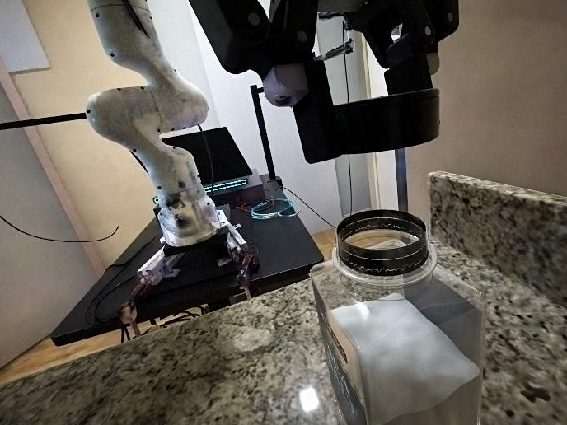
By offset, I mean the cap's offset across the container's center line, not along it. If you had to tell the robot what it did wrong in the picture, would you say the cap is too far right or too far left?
I'd say it's too far right.
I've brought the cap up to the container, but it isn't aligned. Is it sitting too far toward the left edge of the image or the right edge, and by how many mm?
The right edge, 1.1 mm
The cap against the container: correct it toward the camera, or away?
away
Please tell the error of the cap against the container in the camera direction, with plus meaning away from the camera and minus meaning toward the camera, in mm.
-3.3 mm
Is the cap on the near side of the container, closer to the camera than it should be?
Yes
